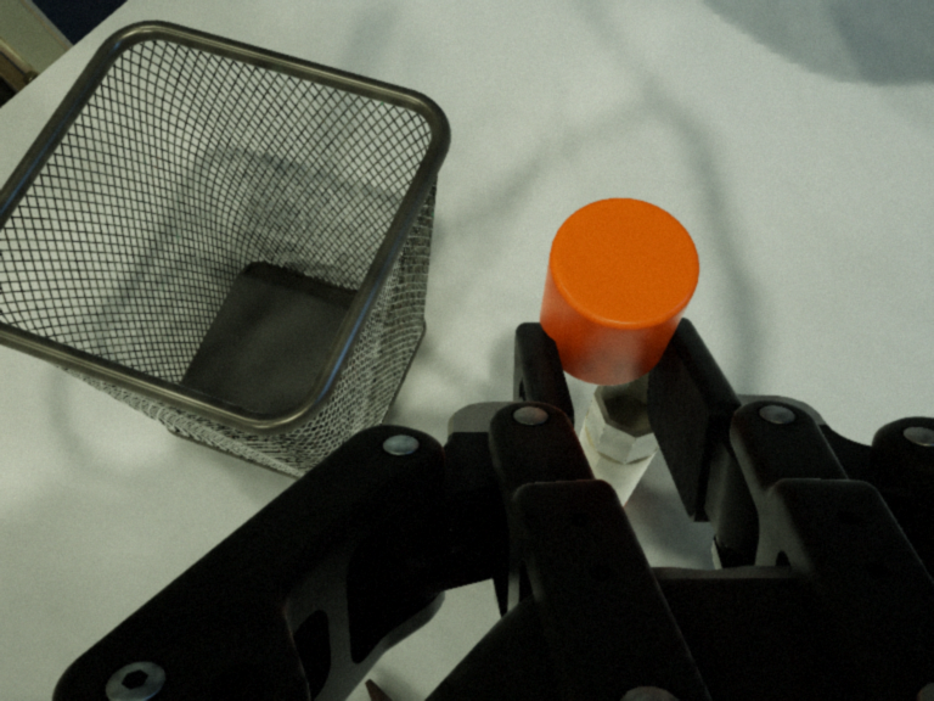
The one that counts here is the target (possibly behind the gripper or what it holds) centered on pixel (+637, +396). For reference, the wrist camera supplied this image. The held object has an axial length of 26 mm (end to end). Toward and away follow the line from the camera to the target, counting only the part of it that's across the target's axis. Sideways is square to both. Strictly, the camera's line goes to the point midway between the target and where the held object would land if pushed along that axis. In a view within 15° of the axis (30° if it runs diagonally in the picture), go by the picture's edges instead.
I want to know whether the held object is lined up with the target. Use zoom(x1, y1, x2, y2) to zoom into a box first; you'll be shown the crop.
zoom(430, 120, 770, 460)
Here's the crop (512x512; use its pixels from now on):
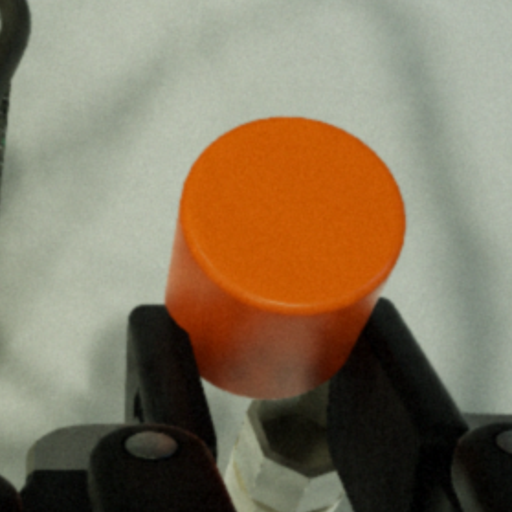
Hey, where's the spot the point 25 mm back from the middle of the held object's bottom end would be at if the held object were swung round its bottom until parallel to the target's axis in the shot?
[284, 215]
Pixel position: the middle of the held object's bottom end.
[260, 311]
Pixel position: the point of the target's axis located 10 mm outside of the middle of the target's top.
[321, 392]
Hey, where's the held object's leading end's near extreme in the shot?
[231, 397]
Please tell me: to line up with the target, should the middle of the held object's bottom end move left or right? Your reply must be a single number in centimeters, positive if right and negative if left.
1.1
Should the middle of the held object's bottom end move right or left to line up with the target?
Right
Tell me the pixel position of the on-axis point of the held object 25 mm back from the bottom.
[291, 215]
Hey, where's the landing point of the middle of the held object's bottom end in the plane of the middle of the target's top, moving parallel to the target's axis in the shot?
[236, 411]
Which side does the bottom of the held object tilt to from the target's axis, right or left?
Left
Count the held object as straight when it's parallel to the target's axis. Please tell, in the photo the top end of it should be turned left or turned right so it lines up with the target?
left
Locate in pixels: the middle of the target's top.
[312, 416]
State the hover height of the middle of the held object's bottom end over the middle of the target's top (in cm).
3.6 cm
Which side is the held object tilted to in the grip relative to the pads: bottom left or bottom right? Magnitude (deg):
Right, 1 deg
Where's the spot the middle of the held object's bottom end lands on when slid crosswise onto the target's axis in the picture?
[351, 317]
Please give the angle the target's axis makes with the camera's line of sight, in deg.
22 deg
